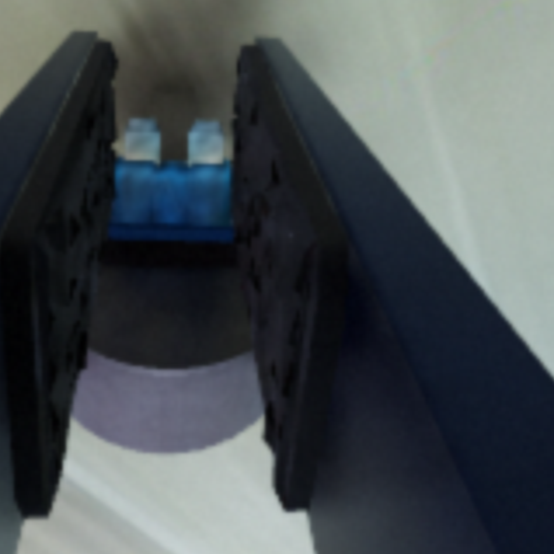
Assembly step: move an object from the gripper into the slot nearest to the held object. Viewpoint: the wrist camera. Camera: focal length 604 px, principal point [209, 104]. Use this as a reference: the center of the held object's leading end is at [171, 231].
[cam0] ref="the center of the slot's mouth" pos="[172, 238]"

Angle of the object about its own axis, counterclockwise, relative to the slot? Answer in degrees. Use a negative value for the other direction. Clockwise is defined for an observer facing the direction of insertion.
-2.0

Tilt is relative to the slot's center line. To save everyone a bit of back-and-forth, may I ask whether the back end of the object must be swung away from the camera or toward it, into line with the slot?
Toward

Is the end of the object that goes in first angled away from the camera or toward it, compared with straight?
toward

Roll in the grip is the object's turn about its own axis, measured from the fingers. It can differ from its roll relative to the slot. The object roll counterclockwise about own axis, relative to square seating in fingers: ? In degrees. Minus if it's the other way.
-1.5

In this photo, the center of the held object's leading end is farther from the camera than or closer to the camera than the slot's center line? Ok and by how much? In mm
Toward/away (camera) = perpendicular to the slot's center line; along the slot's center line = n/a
closer, 0.1 mm

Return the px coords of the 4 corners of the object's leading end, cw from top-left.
[112, 220], [231, 223], [233, 243], [108, 239]

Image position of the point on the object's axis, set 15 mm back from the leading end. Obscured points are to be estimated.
[174, 143]

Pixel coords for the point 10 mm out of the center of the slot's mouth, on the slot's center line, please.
[174, 192]

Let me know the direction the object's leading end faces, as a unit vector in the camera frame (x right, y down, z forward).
[-0.05, 0.93, 0.36]

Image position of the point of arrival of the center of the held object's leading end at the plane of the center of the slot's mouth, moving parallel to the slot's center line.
[171, 238]

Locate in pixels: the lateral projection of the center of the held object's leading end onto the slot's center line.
[173, 231]
